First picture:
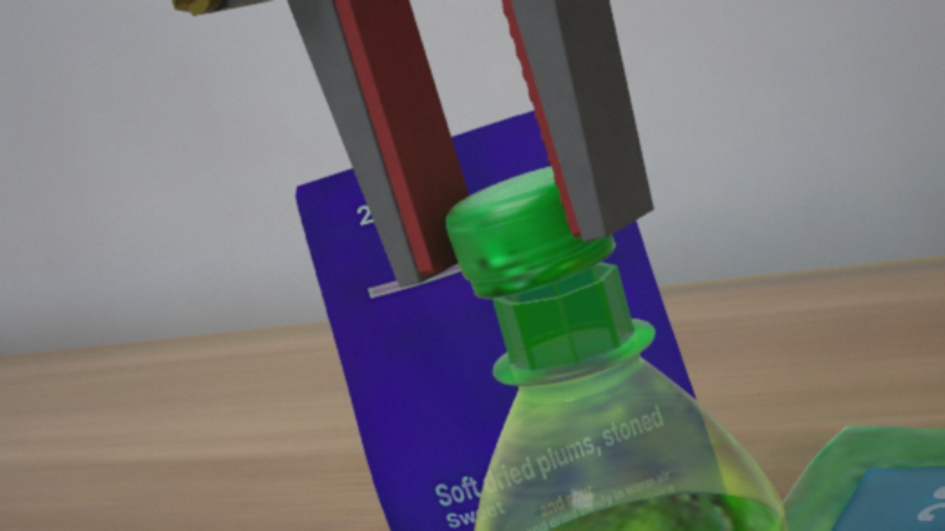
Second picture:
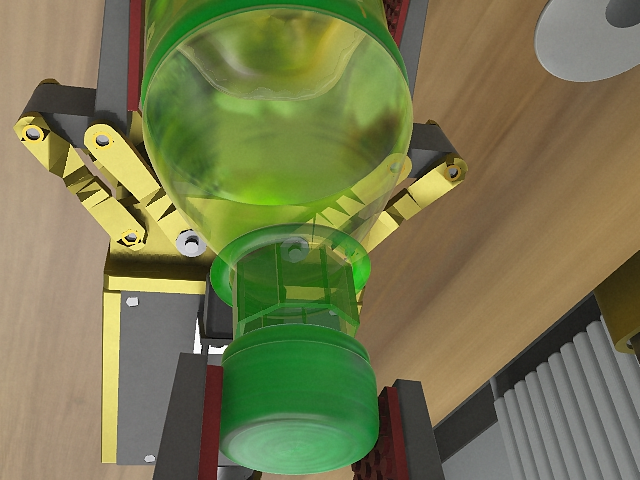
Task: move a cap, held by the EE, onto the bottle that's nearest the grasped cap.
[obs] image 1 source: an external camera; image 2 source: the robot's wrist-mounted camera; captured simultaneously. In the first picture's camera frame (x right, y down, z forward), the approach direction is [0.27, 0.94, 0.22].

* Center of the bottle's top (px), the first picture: (554, 282)
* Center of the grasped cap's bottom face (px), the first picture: (545, 270)
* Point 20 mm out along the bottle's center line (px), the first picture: (527, 183)
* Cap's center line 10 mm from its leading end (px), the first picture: (528, 221)
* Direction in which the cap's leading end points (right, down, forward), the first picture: [0.33, 0.92, 0.18]
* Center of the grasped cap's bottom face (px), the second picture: (295, 361)
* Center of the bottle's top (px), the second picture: (296, 336)
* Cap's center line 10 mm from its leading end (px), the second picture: (295, 411)
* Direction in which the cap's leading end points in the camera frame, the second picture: [-0.01, -0.78, 0.63]
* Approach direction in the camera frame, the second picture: [-0.09, -0.79, 0.61]
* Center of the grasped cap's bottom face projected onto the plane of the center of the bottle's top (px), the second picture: (294, 345)
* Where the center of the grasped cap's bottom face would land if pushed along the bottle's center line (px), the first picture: (550, 288)
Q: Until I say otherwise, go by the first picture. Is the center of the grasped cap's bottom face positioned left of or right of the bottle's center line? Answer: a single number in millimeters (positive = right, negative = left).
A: -1.1
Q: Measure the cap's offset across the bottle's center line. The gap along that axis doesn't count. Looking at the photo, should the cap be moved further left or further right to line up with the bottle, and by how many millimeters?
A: Further right, 1.1 mm
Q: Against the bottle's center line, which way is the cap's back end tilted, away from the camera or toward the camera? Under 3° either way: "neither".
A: neither
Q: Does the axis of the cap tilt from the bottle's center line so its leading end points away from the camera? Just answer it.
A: No
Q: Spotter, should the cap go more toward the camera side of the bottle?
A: No
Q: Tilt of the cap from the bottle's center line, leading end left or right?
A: Right
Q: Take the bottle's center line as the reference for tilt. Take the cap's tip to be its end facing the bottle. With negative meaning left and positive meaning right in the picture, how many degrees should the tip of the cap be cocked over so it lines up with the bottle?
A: -4.0°
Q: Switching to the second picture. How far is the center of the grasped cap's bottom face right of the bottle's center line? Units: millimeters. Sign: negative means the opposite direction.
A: -0.4
